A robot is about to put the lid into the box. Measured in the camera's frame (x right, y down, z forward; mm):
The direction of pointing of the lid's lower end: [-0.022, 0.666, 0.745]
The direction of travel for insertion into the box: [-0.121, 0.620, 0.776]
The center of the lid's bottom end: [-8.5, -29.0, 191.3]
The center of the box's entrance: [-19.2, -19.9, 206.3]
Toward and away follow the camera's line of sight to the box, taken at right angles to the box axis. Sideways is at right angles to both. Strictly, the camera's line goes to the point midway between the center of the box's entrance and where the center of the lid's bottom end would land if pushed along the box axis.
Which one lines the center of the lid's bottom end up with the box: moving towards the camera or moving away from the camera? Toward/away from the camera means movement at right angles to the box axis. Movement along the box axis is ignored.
Away
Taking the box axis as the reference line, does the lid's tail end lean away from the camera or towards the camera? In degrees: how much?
3 deg away
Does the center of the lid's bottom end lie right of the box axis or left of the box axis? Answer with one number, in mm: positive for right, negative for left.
8.5
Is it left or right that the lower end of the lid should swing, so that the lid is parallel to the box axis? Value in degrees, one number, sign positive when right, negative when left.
-6
